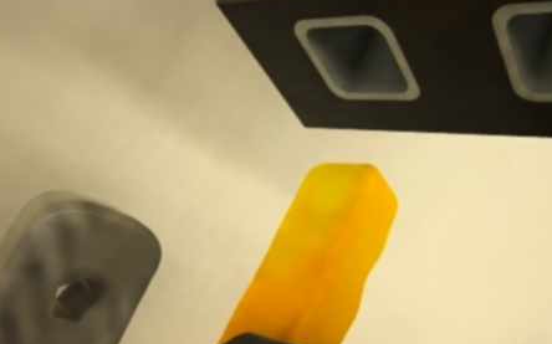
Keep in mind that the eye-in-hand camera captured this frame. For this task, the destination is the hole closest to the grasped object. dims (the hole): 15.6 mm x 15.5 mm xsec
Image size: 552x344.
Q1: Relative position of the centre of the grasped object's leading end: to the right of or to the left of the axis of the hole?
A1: right
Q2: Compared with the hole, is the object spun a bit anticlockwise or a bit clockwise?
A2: anticlockwise
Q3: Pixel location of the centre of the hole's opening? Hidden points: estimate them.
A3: (357, 61)
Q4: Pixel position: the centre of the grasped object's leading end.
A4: (361, 177)
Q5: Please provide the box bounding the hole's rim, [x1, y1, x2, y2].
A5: [300, 23, 412, 93]
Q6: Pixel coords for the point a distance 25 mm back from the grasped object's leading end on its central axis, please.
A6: (294, 317)
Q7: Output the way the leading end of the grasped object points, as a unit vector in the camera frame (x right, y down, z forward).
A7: [0.38, -0.83, 0.41]
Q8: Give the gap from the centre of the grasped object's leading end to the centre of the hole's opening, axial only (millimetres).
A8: 20.1 mm
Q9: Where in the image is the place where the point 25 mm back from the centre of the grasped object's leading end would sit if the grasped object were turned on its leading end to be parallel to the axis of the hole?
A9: (295, 318)
